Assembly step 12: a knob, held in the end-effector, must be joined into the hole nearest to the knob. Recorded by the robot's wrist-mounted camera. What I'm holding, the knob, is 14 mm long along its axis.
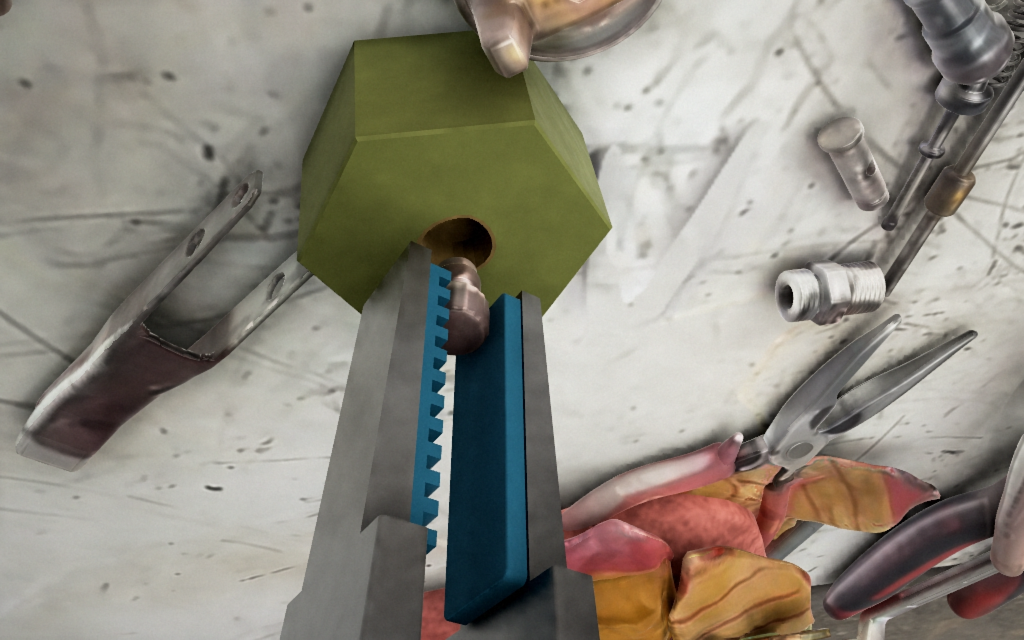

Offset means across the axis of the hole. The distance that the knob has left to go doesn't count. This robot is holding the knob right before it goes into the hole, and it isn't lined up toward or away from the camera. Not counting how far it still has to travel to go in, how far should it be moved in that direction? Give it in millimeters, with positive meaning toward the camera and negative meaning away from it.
-1.9 mm
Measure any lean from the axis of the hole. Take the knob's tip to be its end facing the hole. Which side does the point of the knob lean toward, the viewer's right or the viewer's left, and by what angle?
The viewer's right, 6.9°
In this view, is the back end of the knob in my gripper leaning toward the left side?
Yes
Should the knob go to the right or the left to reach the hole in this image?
The right
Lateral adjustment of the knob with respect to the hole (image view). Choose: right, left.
Right
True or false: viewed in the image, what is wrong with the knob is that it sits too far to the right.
False
